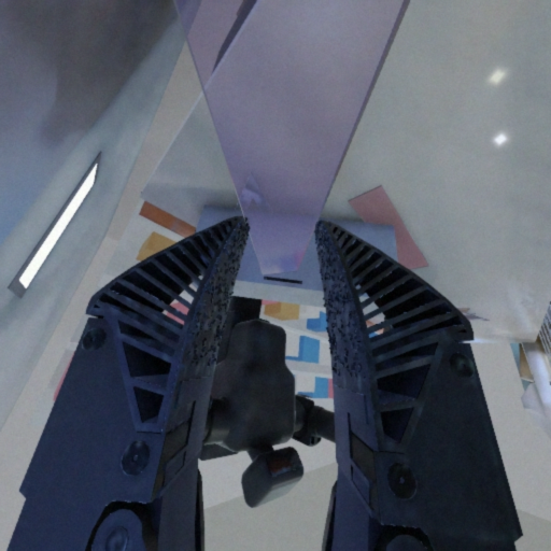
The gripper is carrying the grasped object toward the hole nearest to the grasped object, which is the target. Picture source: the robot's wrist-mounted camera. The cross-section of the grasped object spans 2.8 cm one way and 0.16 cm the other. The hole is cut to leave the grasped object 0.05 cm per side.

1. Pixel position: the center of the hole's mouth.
(282,280)
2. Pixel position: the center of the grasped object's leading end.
(279,272)
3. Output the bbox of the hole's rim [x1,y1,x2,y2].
[265, 276, 299, 283]
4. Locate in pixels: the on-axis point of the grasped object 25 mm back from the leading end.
(280,265)
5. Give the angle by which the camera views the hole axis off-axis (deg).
22
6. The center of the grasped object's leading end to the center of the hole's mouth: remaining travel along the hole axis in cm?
1.1 cm
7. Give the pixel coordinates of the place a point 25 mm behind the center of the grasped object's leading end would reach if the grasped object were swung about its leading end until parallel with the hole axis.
(280,258)
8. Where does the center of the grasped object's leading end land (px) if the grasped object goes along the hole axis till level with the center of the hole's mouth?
(279,278)
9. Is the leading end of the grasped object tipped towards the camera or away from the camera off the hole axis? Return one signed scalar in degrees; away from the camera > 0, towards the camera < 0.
+11
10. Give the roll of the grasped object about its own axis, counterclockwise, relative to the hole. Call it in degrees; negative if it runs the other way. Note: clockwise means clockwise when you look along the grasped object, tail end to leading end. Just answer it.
+15
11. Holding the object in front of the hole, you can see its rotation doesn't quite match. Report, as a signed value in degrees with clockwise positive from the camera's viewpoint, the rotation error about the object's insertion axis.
-15 degrees
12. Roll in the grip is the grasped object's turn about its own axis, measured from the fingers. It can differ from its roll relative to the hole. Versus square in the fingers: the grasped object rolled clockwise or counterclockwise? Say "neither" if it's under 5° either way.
Counterclockwise
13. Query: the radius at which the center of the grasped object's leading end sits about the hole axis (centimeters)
0.3
